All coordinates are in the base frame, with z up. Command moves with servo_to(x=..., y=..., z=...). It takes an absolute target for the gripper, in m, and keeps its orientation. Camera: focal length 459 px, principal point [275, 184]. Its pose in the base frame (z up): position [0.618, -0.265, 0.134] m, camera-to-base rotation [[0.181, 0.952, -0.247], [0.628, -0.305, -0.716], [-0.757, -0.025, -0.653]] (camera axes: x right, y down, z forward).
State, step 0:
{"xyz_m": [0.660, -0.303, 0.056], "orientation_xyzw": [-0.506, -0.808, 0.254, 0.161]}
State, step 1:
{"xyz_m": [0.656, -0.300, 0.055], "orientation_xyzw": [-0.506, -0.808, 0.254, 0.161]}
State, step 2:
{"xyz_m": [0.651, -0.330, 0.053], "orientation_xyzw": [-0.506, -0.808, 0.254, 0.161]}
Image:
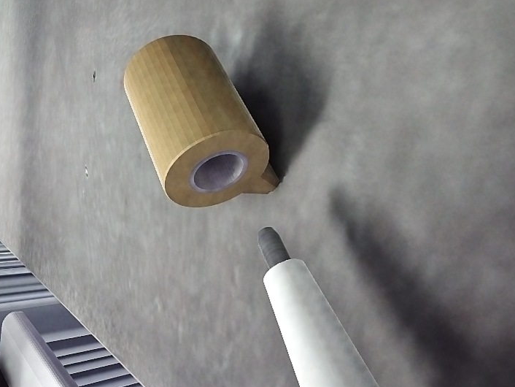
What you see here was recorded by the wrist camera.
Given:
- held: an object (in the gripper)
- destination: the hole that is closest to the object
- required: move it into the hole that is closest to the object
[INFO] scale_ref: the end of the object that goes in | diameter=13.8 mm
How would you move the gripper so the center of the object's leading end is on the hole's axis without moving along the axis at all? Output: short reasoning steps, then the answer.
Now at [0.651, -0.330, 0.053]
Move by [0.000, 0.001, 0.006]
x: 0.651 + 0.000 = 0.651
y: -0.330 + 0.001 = -0.329
z: 0.053 + 0.006 = 0.059
=> servo_to(x=0.651, y=-0.329, z=0.059)

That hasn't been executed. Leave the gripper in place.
servo_to(x=0.651, y=-0.330, z=0.053)
